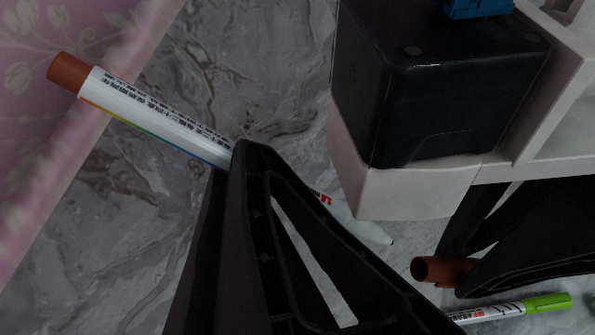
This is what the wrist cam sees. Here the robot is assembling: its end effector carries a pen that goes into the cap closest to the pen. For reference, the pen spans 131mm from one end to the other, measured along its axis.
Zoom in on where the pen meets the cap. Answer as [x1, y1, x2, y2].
[310, 180, 450, 320]
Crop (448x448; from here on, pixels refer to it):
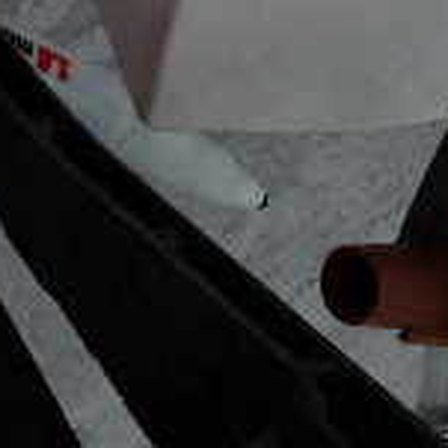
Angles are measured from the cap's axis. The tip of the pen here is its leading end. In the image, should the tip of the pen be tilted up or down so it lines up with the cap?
up
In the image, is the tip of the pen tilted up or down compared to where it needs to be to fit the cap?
down
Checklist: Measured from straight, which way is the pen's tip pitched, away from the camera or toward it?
The tip is pitched 7° away from the camera.
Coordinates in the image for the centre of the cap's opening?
(348, 284)
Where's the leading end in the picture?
(265, 203)
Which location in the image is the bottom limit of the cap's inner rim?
(349, 321)
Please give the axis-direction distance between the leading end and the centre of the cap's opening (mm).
16
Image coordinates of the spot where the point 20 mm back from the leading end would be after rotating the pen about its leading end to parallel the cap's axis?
(141, 195)
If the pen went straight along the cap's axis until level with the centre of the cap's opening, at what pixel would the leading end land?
(355, 210)
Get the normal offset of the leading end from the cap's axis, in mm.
10
